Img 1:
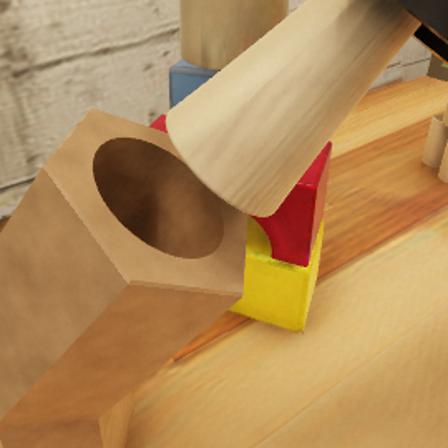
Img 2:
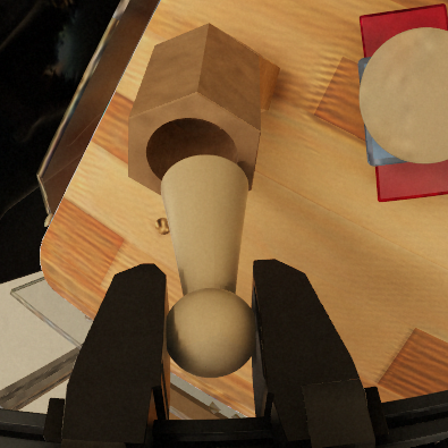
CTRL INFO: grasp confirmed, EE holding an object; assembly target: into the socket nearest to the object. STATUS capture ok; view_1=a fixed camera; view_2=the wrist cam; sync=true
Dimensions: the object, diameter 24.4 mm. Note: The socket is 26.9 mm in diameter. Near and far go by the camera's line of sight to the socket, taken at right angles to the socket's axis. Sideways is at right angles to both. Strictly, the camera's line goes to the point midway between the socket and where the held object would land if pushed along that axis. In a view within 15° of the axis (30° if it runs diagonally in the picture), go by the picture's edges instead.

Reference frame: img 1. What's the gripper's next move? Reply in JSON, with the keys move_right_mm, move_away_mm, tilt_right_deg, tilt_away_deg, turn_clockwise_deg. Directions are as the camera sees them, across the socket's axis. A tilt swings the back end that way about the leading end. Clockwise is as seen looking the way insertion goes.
{"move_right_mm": -4.1, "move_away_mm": -3.8, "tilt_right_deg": -3, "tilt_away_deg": -6, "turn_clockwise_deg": 0}
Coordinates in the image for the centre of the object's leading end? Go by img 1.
(220, 161)
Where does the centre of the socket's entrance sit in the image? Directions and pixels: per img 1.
(161, 192)
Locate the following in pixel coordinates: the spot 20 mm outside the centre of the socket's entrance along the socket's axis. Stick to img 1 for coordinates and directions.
(231, 110)
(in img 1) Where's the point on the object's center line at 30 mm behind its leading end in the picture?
(357, 22)
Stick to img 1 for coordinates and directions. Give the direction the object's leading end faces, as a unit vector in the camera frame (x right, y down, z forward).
[-0.61, 0.68, 0.41]
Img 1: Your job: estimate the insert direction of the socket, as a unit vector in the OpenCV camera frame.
[-0.54, 0.68, 0.49]
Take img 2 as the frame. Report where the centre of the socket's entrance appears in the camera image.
(191, 156)
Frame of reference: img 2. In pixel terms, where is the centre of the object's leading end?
(204, 188)
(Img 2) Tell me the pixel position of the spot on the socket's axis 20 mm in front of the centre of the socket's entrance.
(184, 200)
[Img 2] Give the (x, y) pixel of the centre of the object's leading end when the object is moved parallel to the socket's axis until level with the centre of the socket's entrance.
(207, 166)
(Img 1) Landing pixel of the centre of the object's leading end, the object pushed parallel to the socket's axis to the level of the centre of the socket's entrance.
(186, 199)
